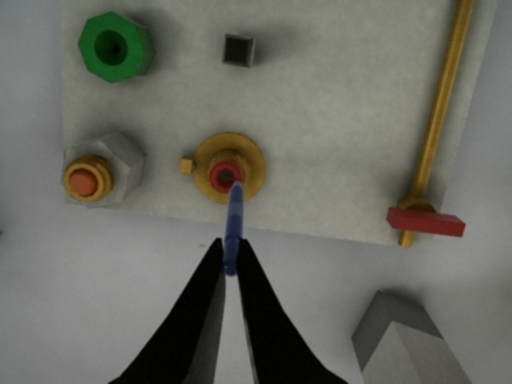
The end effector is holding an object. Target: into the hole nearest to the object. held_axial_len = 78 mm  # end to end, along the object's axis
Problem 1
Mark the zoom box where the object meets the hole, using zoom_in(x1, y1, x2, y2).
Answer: zoom_in(190, 140, 290, 240)
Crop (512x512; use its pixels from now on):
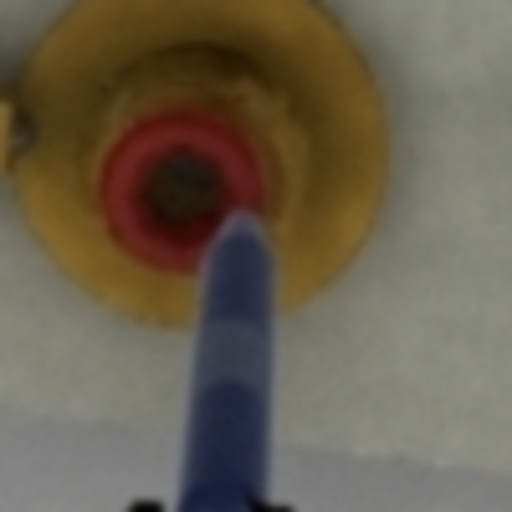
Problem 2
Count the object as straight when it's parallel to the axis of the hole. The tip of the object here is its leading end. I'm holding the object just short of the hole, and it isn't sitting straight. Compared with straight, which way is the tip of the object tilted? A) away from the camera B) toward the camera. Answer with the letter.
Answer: B
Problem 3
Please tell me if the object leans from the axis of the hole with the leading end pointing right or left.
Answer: Left
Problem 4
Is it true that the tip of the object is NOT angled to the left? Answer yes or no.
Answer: no
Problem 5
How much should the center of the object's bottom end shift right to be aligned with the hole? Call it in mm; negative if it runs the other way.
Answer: -7.1
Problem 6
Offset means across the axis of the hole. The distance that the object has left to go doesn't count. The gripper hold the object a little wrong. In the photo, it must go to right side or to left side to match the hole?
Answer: Left side
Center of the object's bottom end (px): [243, 223]
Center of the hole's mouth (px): [181, 197]
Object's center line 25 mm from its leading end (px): [235, 333]
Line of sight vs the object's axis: 25°
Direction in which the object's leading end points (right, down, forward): [-0.01, -0.44, 0.90]
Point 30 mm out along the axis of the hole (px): [146, 282]
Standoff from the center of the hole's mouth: 1.4 mm
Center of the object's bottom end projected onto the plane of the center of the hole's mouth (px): [244, 220]
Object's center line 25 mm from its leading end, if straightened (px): [222, 296]
